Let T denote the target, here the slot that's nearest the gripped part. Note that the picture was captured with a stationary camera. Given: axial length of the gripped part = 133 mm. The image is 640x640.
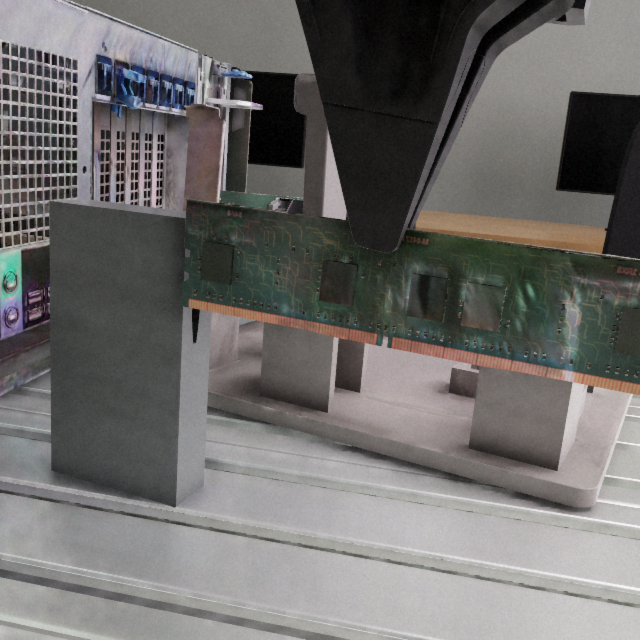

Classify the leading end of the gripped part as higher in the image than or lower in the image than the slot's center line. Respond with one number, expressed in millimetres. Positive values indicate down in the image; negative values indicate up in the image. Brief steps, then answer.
Leading end at (184, 253), slot at (196, 293)
Gap along the axis ≈ 3.5 mm
Pushed straight in, it lands at (174, 251)
Its miss has a component of 37.4 px up in the image
Scale that way ≈ 3.38 px/mm
Offset = 37.4 / 3.38 = 11.1 mm
Final answer: -11.1

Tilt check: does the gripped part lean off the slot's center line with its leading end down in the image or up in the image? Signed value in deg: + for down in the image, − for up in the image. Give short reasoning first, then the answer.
Leading end at (184, 253)
50 mm back along its center line: (351, 280)
If it were straight, that would be at (349, 277)
The difference has a component of 2.5 px down in the image
At about 3.84 px/mm, that's 2.5 / 3.84 = 0.7 mm
Its tail end leans asin(0.7 / 50) = 1° that way, so its leading end points up in the image
Final answer: -1

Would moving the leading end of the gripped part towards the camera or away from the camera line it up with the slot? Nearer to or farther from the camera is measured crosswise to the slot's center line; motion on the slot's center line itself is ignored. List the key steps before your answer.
Leading end at (184, 253), slot at (196, 293)
Gap along the axis ≈ 3.5 mm
Pushed straight in, it lands at (174, 251)
Its miss has a component of 28.5 px towards the camera
Scale that way ≈ 1.81 px/mm
Offset = 28.5 / 1.81 = 15.7 mm
Final answer: Away

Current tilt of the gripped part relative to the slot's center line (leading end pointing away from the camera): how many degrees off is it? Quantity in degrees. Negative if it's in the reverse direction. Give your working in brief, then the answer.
If it were straight, the gripped part would be seen about 58° from end-on
It's seen about 60° from end-on
Its tail end leans 60 - 58 = 2° away from the camera, so its leading end points towards the camera
Final answer: -2

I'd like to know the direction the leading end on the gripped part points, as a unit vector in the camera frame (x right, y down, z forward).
[-0.93, -0.17, 0.32]
